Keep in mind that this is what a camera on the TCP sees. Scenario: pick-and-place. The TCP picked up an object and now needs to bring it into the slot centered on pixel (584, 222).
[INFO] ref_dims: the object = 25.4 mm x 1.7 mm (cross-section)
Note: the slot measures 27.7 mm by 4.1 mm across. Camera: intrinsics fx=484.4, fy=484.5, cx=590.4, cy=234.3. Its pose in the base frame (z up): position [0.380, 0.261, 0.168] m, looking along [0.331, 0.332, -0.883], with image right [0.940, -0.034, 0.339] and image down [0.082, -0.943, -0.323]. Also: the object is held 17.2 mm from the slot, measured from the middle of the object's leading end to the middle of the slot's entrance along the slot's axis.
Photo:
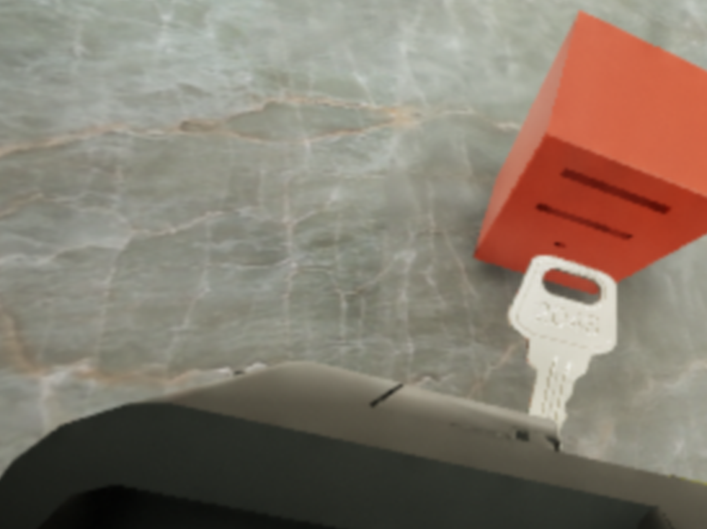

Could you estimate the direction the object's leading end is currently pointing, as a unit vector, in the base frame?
[0.23, 0.97, 0.00]
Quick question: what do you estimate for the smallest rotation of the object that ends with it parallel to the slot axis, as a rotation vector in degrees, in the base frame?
[0, 0, 0]
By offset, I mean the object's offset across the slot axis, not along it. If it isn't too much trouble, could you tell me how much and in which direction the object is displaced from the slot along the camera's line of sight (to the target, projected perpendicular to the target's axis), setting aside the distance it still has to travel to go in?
13.4 mm toward the camera
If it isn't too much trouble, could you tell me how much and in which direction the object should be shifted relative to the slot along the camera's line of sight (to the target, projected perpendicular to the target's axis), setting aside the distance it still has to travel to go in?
13.4 mm away from the camera
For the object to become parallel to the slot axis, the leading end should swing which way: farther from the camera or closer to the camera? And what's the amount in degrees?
0 degrees
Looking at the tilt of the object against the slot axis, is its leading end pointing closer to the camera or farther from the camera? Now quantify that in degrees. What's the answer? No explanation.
0 degrees
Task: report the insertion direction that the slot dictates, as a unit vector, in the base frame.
[0.23, 0.97, 0.00]
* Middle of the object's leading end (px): (576, 264)
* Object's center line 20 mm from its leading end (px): (558, 350)
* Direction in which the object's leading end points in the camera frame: [0.18, -0.90, 0.40]
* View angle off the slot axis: 65 degrees
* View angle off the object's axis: 70 degrees
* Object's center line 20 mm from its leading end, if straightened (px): (558, 350)
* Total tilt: 0 degrees
